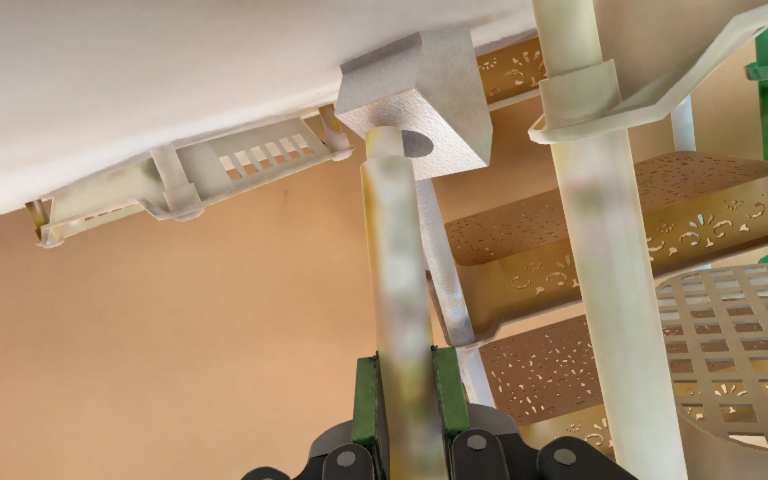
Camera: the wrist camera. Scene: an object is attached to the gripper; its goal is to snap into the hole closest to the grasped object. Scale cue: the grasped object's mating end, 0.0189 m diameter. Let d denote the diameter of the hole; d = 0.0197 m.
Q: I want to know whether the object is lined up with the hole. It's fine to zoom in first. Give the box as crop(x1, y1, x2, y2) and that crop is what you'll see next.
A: crop(230, 0, 570, 340)
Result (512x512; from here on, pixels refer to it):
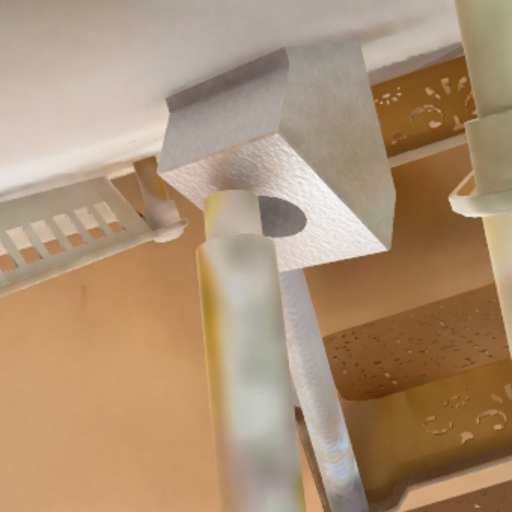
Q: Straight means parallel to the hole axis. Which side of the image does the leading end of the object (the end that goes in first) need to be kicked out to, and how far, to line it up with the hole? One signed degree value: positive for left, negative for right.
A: -15°
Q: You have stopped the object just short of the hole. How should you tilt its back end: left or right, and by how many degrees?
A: Left, 15°
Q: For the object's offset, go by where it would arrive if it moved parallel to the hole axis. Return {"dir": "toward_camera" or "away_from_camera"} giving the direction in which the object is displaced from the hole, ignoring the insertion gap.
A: {"dir": "toward_camera"}
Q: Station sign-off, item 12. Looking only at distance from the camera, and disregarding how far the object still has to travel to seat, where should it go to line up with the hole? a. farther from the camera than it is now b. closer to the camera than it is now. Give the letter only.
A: a
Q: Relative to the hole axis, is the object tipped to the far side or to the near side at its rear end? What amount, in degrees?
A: Far side, 9 deg
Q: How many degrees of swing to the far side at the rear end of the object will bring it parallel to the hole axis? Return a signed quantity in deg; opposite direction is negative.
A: -9
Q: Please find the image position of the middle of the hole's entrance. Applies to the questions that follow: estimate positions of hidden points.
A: (268, 217)
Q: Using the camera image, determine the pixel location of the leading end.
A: (230, 201)
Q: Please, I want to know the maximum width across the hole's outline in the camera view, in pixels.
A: 76 px
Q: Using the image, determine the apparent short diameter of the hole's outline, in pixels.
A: 40 px
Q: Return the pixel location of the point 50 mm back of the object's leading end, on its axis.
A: (251, 405)
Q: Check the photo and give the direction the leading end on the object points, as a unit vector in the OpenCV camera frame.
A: [-0.10, -0.98, 0.17]
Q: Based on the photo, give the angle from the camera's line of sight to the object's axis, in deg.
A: 67 deg
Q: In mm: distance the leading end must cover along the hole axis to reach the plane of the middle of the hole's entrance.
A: 4.6 mm
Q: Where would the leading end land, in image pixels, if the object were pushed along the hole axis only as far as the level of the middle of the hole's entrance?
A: (233, 185)
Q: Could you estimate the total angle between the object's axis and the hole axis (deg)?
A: 18 deg
